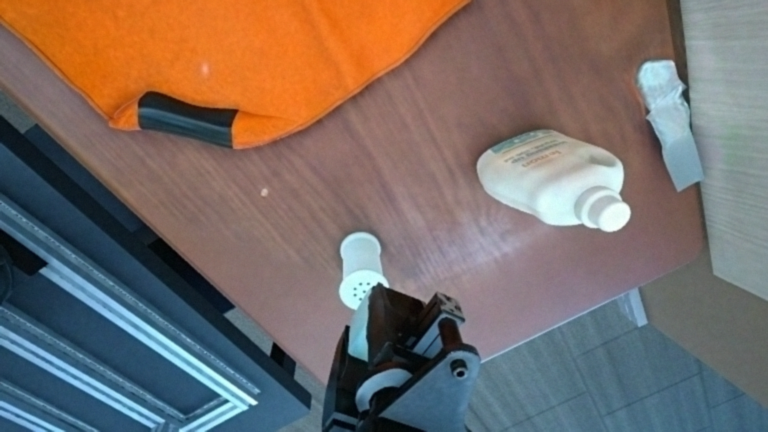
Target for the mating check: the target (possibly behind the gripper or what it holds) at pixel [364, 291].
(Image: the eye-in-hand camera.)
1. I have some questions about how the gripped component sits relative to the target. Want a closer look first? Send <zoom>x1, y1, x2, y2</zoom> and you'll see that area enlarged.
<zoom>310, 210, 450, 350</zoom>
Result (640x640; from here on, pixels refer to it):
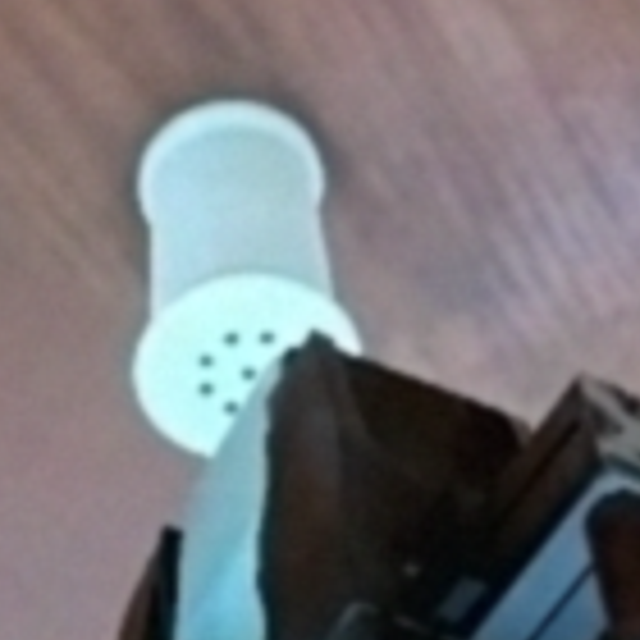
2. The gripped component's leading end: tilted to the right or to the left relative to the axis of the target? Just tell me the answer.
right
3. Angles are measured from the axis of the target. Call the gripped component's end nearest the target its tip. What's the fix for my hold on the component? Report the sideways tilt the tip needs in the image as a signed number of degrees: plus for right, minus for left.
-4.6°
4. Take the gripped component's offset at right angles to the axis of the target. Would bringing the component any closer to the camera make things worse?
Yes
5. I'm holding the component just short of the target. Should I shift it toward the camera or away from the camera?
I should shift it away from the camera.
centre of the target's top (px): (249, 373)
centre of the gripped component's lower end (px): (324, 461)
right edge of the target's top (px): (362, 358)
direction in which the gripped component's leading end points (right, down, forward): [-0.03, -0.43, 0.90]
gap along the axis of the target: 24.9 mm
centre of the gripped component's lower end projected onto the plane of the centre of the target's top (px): (305, 330)
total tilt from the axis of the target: 4.6 deg
